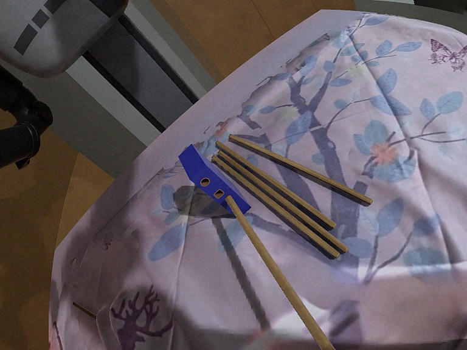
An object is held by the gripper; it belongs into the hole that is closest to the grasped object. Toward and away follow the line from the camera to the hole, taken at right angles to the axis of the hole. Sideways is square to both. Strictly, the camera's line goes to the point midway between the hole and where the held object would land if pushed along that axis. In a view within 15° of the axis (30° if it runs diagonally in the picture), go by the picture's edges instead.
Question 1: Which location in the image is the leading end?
[228, 197]
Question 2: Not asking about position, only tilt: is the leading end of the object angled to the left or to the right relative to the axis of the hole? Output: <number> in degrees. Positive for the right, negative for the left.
1
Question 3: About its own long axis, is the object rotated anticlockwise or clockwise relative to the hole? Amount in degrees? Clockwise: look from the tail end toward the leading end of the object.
Can't tell exactly from this view: probably between 44° clockwise and 5° anticlockwise. A closer look or another angle would help.
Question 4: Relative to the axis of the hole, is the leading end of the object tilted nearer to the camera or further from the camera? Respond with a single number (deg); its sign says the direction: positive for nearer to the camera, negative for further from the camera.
-4
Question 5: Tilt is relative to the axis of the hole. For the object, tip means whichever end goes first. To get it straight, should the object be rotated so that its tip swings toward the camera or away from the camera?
Toward the camera
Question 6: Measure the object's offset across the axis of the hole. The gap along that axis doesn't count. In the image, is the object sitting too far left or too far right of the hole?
Right
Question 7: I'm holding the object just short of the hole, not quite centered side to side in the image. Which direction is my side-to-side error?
Rightward.
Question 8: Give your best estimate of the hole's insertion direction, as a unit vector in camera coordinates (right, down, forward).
[-0.41, -0.51, 0.76]
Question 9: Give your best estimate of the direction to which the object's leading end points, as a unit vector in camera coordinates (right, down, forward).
[-0.36, -0.47, 0.81]
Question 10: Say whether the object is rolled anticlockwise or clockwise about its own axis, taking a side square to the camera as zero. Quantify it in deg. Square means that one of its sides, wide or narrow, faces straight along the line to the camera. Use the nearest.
Can't tell exactly from this view: somewhere between 24° clockwise and 25° anticlockwise. A closer look or another angle would help.
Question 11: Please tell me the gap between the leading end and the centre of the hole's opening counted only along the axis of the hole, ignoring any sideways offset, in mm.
9.8 mm
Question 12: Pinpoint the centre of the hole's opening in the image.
[219, 194]
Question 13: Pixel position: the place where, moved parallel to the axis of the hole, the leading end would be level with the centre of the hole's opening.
[223, 191]
